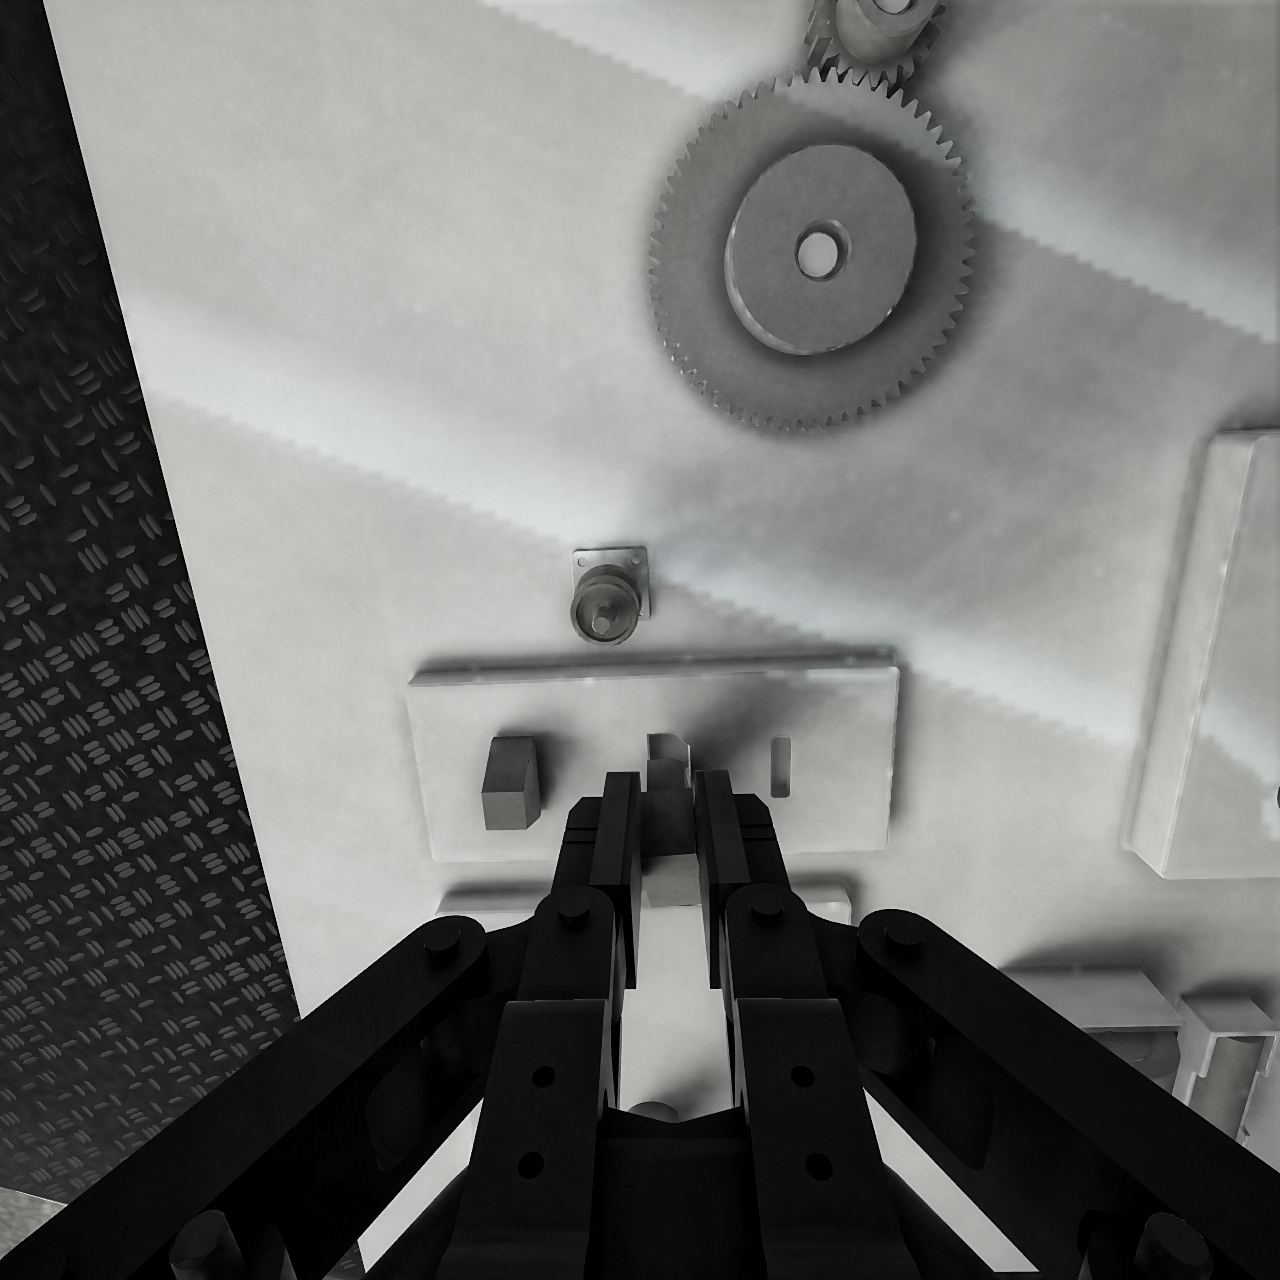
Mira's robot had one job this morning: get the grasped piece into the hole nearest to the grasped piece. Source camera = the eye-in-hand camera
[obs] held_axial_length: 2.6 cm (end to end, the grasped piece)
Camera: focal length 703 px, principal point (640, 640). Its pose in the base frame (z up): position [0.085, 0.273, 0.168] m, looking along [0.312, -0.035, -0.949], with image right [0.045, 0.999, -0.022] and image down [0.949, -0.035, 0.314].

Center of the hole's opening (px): (669, 768)
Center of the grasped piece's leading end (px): (669, 779)
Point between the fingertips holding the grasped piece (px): (668, 828)
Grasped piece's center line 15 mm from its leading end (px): (671, 836)
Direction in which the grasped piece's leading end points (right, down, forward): [0.01, -0.68, 0.73]
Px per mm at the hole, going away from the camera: 3.7
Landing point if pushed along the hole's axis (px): (669, 767)
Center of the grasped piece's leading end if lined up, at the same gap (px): (670, 780)
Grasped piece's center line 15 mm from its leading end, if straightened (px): (671, 814)

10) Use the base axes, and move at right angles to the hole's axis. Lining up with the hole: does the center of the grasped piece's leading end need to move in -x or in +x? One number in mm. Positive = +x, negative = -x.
0

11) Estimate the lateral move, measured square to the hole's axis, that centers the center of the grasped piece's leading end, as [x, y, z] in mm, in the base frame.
[0.3, 0.0, 0.0]

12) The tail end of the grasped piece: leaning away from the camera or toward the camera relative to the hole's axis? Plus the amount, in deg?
Away, 25 deg

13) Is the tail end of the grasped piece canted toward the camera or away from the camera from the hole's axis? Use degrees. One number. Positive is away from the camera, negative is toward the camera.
25

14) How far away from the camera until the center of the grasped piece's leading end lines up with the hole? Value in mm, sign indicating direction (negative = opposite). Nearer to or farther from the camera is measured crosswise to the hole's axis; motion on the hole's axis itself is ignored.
0

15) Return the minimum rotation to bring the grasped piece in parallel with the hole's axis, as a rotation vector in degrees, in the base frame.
[0, -25, 0]
